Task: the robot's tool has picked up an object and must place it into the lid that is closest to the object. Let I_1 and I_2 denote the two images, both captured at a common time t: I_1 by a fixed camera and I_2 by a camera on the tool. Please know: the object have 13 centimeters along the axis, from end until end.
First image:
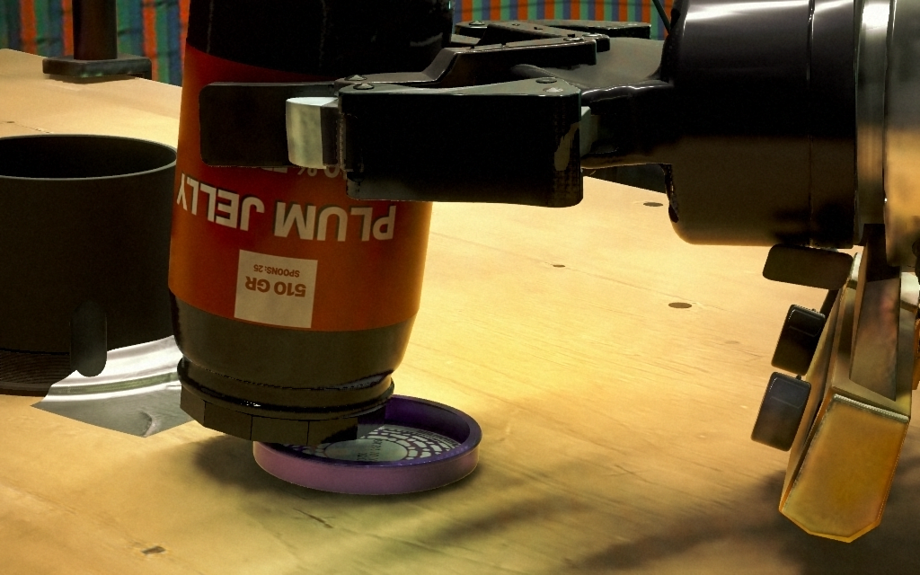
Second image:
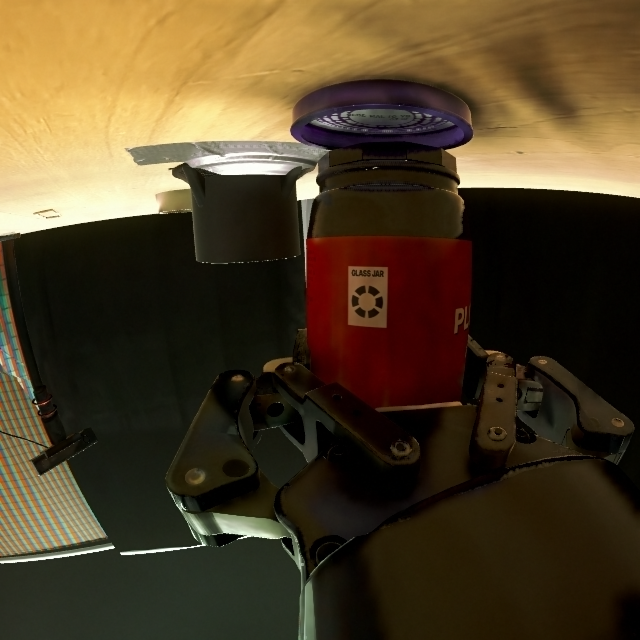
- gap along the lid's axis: 5.6 mm
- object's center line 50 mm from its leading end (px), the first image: x=299, y=241
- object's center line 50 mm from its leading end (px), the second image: x=388, y=273
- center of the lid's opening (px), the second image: x=381, y=134
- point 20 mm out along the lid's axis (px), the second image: x=382, y=186
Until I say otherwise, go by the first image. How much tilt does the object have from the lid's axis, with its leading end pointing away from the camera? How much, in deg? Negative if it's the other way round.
1
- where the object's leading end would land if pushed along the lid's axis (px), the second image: x=386, y=148
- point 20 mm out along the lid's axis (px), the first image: x=368, y=361
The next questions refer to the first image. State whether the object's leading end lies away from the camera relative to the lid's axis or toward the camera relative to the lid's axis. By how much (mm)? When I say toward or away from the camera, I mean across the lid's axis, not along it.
toward, 0.3 mm
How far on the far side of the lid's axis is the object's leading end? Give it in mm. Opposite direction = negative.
-0.3
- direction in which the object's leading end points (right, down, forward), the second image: [-0.01, -0.98, -0.21]
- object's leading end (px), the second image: x=387, y=160
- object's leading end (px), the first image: x=283, y=409
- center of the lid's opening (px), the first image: x=367, y=428
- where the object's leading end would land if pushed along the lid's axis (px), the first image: x=283, y=427
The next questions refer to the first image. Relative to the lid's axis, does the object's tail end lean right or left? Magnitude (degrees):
right, 5°
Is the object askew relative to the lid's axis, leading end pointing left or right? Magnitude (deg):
left, 5°
